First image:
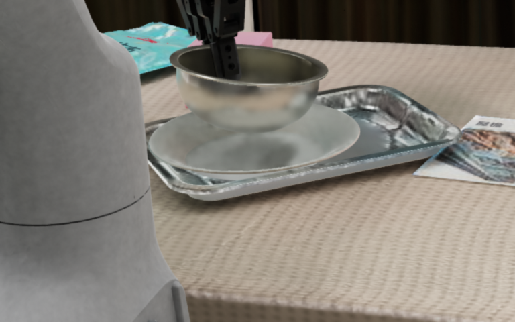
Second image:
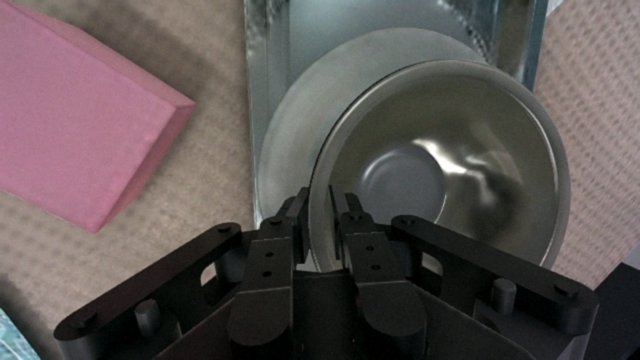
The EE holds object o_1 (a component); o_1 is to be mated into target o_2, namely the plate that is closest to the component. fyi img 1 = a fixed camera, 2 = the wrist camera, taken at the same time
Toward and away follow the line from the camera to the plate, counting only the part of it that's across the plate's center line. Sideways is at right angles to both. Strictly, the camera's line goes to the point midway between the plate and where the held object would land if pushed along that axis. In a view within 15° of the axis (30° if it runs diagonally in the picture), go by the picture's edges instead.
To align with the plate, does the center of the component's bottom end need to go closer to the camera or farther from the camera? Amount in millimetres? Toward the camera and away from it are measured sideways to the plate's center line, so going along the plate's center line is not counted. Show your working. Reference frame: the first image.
The first image: leading end at [244, 122], plate at [253, 134]
The second image: leading end at [399, 193], plate at [399, 179]
Let g be the gap along the axis, d the offset away from the first image's camera, and s the offset to the right in the first image
s ≈ -7.2 mm
In the first image it looks 10.6 mm out along the axis: 0.94 g + 0.33 d = 10.6
In the second image it looks 4.6 mm out along the axis: 0.5 g - 0.85 d - 0.17 s = 4.6
Solving: g = 10.5 mm, d = 2.2 mm
Final answer: 2.2 mm closer

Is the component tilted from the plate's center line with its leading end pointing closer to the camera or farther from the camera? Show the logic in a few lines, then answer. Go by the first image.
If it were straight, the component would be seen about 71° from end-on
It's seen about 74° from end-on
Its rear end leans 74 - 71 = 3° farther from the camera, so its leading end points closer to the camera
Final answer: Closer

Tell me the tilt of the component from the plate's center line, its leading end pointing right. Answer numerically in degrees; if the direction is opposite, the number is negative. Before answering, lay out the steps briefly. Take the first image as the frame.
Leading end at [244, 122]
50 mm back along its center line: [248, 66]
If it were straight, that would be at [239, 67]
The difference has a component of 8.8 px right
At about 1.17 px/mm, that's 8.8 / 1.17 = 7.5 mm
Its rear end leans asin(7.5 / 50) = 9° that way, so its leading end points left
Final answer: -9

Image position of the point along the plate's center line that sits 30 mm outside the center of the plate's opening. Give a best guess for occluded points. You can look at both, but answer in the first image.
[250, 101]

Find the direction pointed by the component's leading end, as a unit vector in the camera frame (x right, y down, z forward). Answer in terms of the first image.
[-0.08, 0.95, 0.29]

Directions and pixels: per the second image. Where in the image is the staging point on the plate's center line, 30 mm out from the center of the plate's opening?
[423, 193]

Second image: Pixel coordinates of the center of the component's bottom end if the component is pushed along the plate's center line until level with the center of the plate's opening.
[392, 189]

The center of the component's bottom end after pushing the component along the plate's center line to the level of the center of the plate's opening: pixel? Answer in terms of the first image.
[245, 134]

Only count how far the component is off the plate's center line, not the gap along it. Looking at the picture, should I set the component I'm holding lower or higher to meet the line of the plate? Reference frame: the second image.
higher

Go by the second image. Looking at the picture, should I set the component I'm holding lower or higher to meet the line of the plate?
higher
